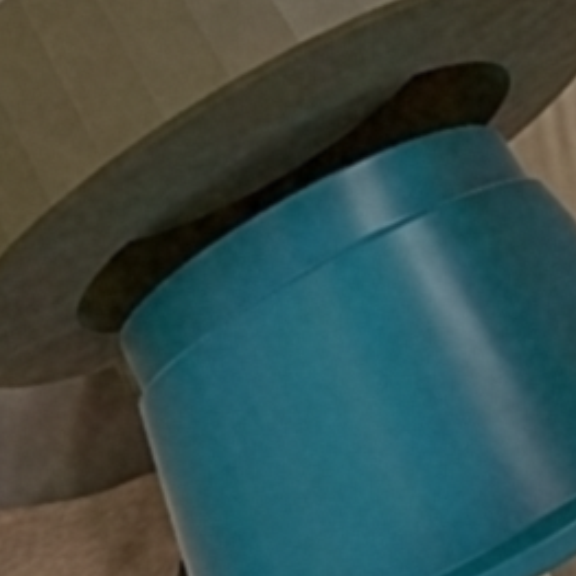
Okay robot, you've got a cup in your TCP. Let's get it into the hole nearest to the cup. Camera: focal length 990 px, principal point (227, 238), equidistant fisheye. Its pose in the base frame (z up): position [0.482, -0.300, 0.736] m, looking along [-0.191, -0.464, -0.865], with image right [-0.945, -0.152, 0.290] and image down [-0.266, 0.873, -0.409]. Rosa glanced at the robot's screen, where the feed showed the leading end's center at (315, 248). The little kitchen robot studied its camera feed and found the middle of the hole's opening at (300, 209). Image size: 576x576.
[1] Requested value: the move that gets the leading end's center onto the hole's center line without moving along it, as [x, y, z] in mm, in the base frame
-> [0.7, 0.6, 3.1]

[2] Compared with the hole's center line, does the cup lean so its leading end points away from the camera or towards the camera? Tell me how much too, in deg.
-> Away, 1 degree

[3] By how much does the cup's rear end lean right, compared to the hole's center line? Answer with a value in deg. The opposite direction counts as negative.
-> -1

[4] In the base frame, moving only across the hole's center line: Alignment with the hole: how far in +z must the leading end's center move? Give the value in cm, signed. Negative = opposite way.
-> +0.31

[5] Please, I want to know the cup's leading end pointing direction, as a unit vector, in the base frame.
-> [0.61, -0.80, -0.01]

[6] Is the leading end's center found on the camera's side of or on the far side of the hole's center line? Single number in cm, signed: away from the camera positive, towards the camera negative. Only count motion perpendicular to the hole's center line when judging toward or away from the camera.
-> +0.32

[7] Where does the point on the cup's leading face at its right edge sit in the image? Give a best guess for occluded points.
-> (500, 143)

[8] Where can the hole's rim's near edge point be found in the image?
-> (263, 144)

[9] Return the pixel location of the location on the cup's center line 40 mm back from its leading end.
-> (469, 530)

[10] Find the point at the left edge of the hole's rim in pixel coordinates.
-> (91, 331)

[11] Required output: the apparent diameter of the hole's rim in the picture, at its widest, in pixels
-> 498 px

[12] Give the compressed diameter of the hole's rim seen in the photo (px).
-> 121 px

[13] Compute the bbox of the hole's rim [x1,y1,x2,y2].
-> [78, 61, 509, 332]

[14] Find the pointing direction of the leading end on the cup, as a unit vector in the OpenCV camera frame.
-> [-0.45, -0.85, 0.26]

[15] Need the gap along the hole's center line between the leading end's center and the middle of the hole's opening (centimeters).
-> 0.45 cm

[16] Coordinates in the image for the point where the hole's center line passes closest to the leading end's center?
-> (318, 240)

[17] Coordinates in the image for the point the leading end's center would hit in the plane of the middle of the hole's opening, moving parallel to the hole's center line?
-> (297, 218)
